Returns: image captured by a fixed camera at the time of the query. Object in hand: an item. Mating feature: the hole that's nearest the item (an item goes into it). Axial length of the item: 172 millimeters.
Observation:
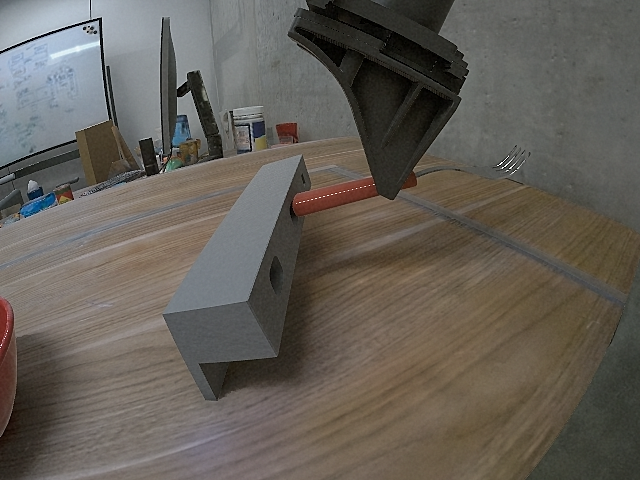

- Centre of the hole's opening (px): (293, 213)
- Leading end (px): (294, 206)
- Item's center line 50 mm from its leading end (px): (363, 189)
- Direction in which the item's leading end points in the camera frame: [-0.96, 0.21, 0.17]
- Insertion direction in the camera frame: [-0.96, 0.22, 0.17]
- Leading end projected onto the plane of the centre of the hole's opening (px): (293, 206)
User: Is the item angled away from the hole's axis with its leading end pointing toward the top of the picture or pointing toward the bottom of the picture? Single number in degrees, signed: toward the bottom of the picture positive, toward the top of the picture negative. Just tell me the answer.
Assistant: -0.2
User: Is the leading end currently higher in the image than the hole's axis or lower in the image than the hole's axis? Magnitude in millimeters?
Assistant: Higher, 4.9 mm
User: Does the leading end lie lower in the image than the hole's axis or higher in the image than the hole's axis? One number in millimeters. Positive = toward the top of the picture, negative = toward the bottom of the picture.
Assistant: 4.9
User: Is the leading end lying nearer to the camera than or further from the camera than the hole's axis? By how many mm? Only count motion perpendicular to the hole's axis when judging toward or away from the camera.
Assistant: Can't tell exactly from this view: probably between 5.0 mm nearer and 8.0 mm further. I'd look again from closer, or from another side.
